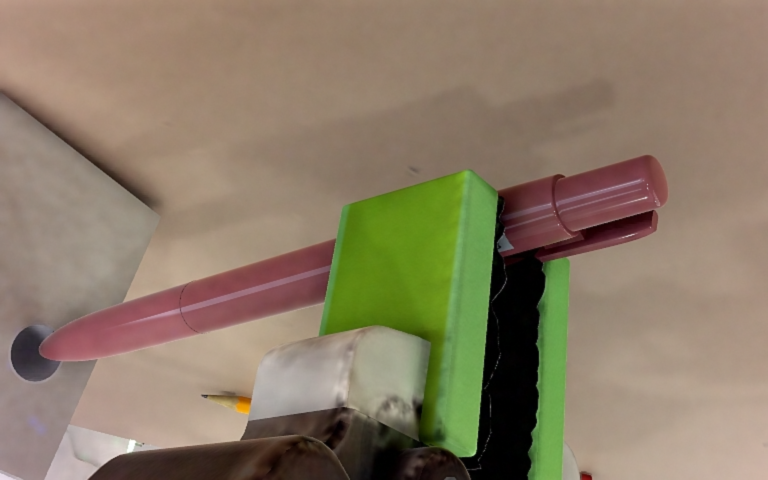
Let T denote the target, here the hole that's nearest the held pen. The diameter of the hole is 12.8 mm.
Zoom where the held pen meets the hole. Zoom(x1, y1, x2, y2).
zoom(0, 240, 180, 420)
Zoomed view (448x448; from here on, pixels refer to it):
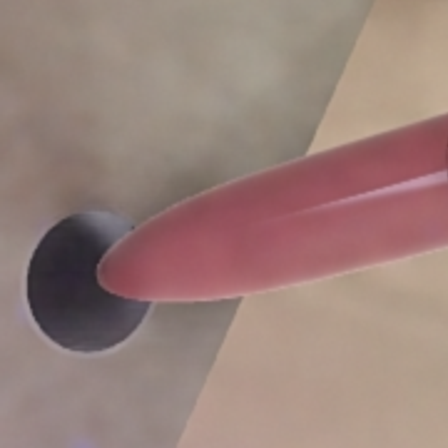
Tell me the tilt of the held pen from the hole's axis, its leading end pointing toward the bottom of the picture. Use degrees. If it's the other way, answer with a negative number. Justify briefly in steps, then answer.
Leading end at (112, 273)
30 mm back along its center line: (306, 219)
If it were straight, that would be at (322, 268)
The difference has a component of 49.1 px toward the top of the picture
At about 12.1 px/mm, that's 49.1 / 12.1 = 4.1 mm
Its tail end leans asin(4.1 / 30) = 8° that way, so its leading end points toward the bottom of the picture
So: 8
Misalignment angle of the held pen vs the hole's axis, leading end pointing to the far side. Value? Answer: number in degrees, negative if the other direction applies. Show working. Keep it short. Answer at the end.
Leading end at (112, 273)
30 mm back along its center line: (306, 219)
If it were straight, that would be at (322, 268)
The difference has a component of 14.0 px to the near side
At about 9.95 px/mm, that's 14.0 / 9.95 = 1.4 mm
Its tail end leans asin(1.4 / 30) = 3° that way, so its leading end points to the far side
So: 3
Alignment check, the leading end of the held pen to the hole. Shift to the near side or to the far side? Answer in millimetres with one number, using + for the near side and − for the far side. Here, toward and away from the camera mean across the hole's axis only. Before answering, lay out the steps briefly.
Leading end at (112, 273), hole at (92, 281)
Gap along the axis ≈ 0.9 mm
Pushed straight in, it lands at (106, 274)
Its miss has a component of 14.0 px to the far side
Scale that way ≈ 9.96 px/mm
Offset = 14.0 / 9.96 = 1.4 mm
So: 1.4
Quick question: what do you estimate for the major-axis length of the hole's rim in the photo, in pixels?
142
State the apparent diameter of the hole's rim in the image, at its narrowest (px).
126
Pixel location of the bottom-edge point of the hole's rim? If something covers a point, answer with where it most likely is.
(90, 352)
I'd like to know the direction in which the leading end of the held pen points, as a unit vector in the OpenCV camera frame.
[-0.78, 0.23, 0.59]
